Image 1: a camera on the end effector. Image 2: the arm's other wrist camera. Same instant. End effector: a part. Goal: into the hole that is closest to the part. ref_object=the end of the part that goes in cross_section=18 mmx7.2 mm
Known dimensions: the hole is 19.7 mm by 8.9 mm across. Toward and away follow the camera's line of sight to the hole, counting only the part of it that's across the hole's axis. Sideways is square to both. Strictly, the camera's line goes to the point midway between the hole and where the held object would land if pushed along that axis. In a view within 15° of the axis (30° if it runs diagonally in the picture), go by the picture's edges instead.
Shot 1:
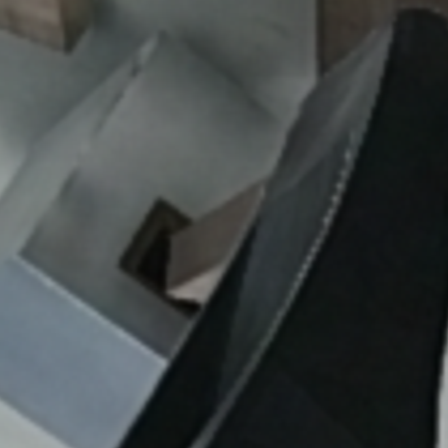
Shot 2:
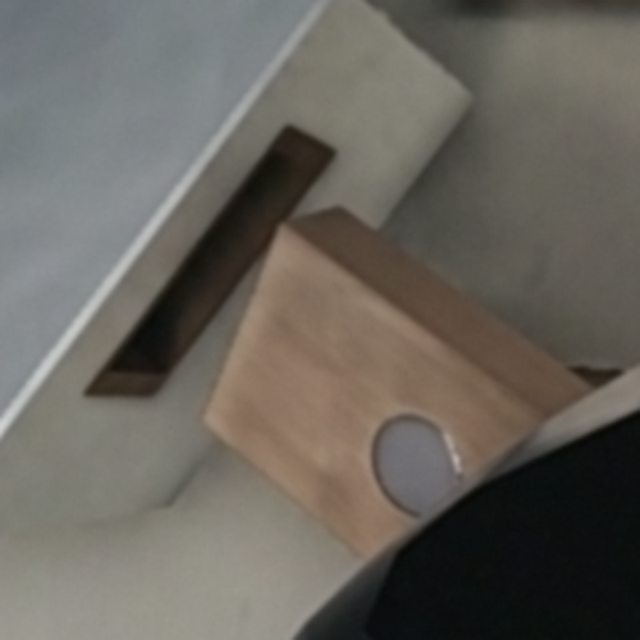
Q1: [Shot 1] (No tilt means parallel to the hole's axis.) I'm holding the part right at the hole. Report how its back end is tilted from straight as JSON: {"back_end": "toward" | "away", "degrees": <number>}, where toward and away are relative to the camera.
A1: {"back_end": "toward", "degrees": 5}
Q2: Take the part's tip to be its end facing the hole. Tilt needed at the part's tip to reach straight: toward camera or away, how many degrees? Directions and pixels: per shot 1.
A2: Toward, 5°
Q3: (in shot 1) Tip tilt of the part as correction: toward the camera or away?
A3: As correction, the tip should be tilted 5° toward the camera.
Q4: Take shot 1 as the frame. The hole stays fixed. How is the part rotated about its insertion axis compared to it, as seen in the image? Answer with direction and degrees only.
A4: counterclockwise 25 degrees
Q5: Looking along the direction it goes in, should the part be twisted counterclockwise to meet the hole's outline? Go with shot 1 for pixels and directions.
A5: No.
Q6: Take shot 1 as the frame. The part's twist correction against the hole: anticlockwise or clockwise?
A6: The twist correction is clockwise.
